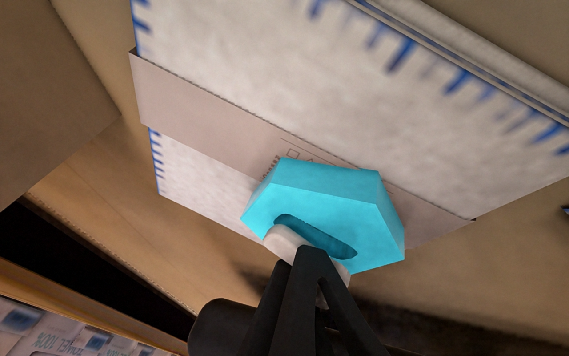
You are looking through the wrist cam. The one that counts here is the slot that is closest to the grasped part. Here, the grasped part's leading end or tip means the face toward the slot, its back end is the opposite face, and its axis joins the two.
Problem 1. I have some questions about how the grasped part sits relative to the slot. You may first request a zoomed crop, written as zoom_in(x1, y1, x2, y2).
zoom_in(260, 170, 400, 310)
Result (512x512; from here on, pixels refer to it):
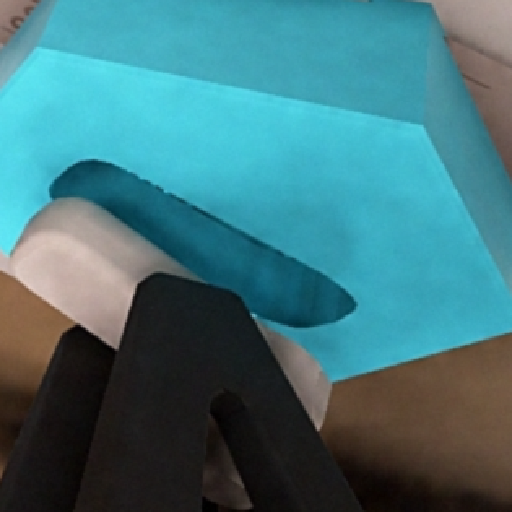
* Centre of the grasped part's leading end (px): (180, 299)
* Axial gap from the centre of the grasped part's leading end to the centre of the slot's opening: 8.6 mm

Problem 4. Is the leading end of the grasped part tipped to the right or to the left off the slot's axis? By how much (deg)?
Right, 6.1°

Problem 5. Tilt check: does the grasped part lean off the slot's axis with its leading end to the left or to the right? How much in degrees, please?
Right, 6.1°
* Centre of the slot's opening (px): (203, 250)

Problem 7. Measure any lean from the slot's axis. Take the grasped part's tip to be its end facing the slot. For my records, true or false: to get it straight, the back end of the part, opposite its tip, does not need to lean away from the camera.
False
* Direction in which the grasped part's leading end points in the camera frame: [0.39, -0.63, 0.68]
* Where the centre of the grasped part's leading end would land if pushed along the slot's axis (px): (194, 244)

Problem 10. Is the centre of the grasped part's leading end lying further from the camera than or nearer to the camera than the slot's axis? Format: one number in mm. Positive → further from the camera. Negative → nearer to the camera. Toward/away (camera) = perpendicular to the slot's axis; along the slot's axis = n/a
-0.9
